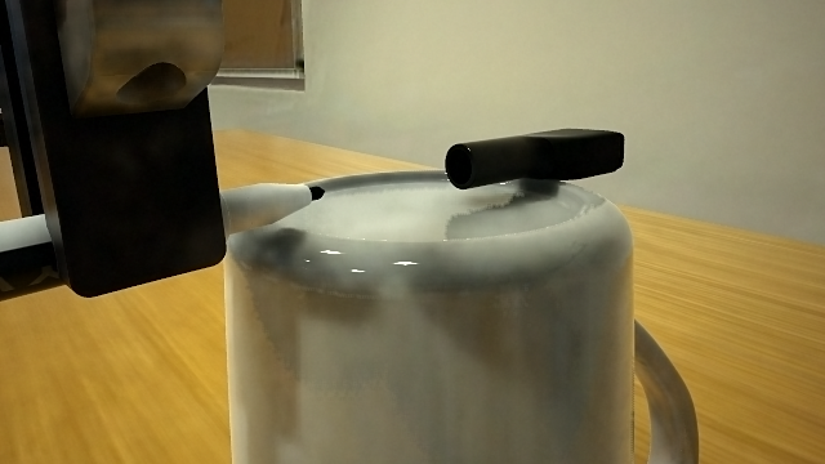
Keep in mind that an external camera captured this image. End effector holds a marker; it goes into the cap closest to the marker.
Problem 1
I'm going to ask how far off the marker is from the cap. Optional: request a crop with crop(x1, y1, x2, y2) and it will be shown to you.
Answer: crop(120, 10, 560, 450)
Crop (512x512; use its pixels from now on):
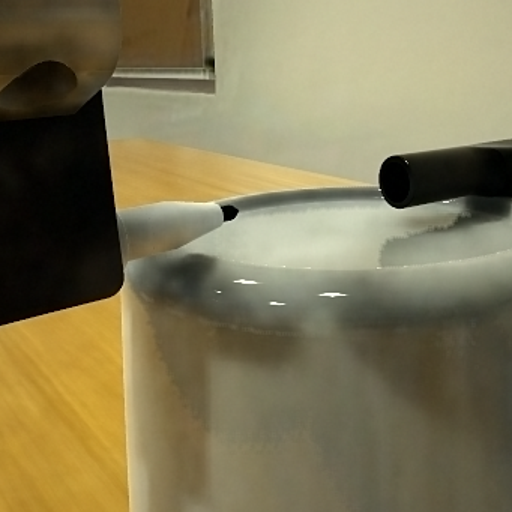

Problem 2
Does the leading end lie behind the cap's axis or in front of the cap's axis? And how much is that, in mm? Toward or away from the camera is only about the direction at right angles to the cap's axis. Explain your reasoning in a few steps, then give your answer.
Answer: Leading end at [239, 210], cap at [395, 182]
Gap along the axis ≈ 34.1 mm
Pushed straight in, it lands at [402, 183]
Its miss has a component of 6.2 px toward the viewer
Scale that way ≈ 3.72 px/mm
Offset = 6.2 / 3.72 = 1.7 mm
So: in front, 1.7 mm

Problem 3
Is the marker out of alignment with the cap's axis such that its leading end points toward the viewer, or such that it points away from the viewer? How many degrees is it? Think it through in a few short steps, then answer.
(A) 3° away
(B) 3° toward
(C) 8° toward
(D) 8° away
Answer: Leading end at [239, 210]
10 mm back along its center line: [182, 222]
If it were straight, that would be at [180, 220]
The difference has a component of 1.7 px toward the viewer
At about 3.06 px/mm, that's 1.7 / 3.06 = 0.6 mm
Its tail end leans asin(0.6 / 10) = 3° that way, so its leading end points away from the viewer
So: A

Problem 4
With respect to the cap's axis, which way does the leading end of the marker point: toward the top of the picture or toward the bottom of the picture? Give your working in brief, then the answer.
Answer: Leading end at [239, 210]
10 mm back along its center line: [182, 222]
If it were straight, that would be at [180, 220]
The difference has a component of 2.7 px toward the bottom of the picture
At about 6.89 px/mm, that's 2.7 / 6.89 = 0.4 mm
Its tail end leans asin(0.4 / 10) = 2° that way, so its leading end points toward the top of the picture
So: up

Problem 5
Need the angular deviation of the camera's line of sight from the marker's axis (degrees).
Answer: 57°

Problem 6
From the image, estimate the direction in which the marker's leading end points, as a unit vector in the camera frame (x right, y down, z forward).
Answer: [0.74, -0.22, 0.64]

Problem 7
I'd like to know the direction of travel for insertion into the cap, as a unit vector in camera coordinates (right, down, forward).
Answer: [0.78, -0.18, 0.60]

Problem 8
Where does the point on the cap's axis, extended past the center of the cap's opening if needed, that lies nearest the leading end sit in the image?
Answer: [233, 209]

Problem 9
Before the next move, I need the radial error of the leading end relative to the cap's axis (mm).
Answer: 1.7 mm
